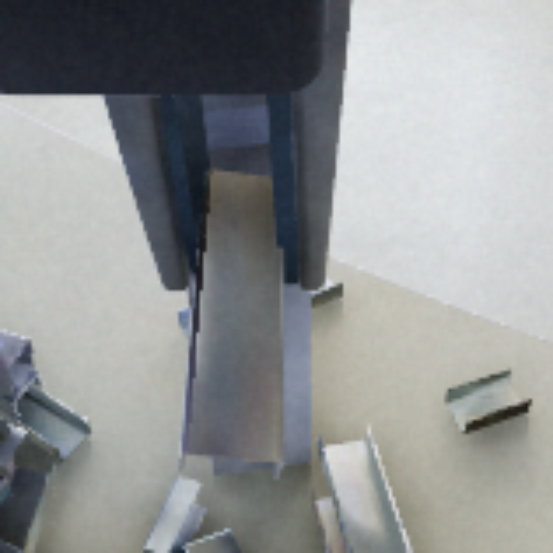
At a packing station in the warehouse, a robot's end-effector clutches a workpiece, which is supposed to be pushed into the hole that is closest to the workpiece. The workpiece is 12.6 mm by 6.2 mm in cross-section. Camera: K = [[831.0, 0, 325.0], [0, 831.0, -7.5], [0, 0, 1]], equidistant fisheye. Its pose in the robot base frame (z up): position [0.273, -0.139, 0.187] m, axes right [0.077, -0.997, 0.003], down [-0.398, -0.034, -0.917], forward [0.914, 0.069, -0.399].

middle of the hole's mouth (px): (245, 126)
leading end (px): (243, 186)
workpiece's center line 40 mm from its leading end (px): (232, 407)
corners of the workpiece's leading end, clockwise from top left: (206, 168), (285, 178), (279, 204), (202, 194)
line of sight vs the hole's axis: 33°
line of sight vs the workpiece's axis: 47°
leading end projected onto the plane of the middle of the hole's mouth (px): (231, 132)
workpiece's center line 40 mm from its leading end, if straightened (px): (287, 373)
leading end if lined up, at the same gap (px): (259, 181)
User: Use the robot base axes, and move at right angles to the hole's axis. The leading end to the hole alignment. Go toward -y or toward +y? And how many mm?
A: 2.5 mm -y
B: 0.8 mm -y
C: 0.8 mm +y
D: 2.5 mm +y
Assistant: A
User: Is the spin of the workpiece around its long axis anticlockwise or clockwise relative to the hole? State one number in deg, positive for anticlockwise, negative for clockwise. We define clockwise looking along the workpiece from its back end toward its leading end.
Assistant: -10
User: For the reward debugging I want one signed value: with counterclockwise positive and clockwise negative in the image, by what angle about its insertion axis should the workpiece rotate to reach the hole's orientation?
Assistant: 10°
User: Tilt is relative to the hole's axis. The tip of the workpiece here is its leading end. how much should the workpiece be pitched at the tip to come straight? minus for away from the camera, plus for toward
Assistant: -9°
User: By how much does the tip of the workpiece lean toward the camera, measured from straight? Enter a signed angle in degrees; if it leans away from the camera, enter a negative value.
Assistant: 9°
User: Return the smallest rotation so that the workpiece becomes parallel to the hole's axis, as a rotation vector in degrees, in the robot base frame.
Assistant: [-3, 10, 10]
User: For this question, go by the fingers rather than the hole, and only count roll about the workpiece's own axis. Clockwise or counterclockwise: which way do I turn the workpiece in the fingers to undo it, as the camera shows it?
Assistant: counterclockwise
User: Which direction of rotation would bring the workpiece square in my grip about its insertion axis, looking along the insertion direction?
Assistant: Counterclockwise
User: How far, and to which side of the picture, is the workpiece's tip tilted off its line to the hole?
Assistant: 12° to the right
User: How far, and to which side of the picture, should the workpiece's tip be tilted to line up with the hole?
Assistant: 12° to the left
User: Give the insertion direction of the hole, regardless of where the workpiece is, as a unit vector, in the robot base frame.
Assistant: [0.96, 0.29, 0.00]
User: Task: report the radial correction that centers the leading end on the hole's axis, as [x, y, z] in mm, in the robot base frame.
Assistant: [0.7, -2.5, 0.8]
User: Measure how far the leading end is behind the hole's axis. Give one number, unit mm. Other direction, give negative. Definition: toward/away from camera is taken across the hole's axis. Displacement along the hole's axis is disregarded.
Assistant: 0.4
